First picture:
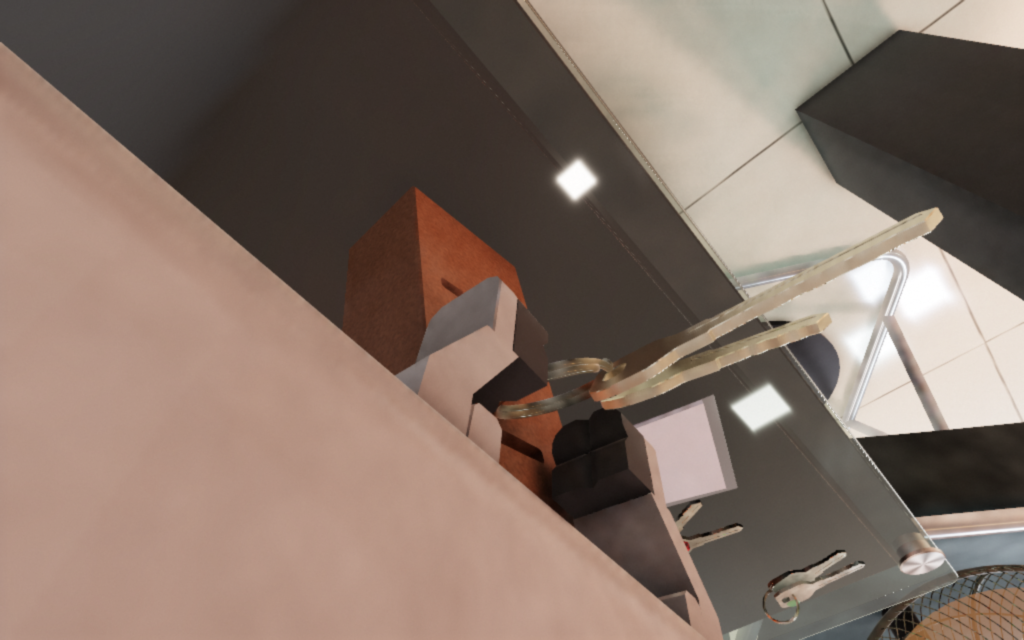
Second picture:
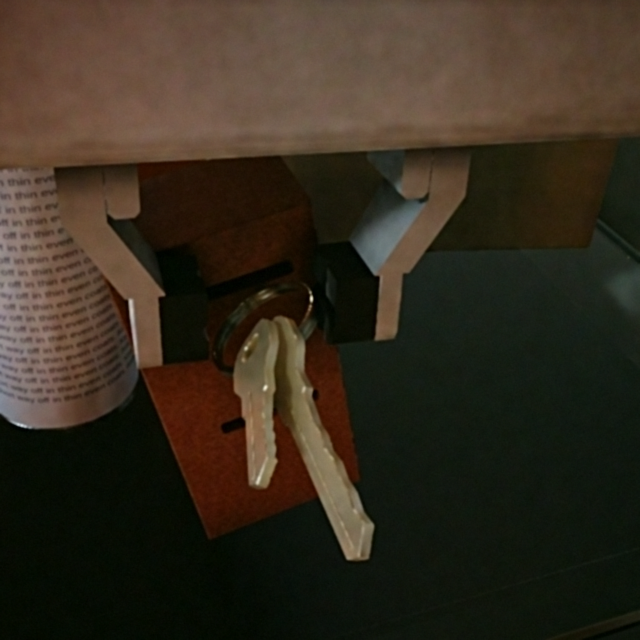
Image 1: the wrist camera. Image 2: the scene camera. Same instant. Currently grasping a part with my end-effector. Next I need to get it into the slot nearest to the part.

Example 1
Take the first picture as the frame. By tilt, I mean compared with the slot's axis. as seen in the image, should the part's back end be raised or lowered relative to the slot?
it should be raised.
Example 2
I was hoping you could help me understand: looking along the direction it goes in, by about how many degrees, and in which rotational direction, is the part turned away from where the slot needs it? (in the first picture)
21° counterclockwise
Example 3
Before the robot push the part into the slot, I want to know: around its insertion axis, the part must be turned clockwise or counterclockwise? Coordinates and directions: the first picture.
Clockwise
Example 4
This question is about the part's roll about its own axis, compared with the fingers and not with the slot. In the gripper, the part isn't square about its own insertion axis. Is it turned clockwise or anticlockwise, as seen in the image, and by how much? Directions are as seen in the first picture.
anticlockwise, 34°
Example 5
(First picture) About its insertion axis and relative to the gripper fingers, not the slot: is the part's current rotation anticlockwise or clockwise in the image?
anticlockwise
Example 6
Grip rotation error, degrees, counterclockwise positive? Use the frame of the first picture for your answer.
+34°
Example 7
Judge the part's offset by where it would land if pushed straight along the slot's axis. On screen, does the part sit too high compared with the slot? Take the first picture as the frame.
Yes
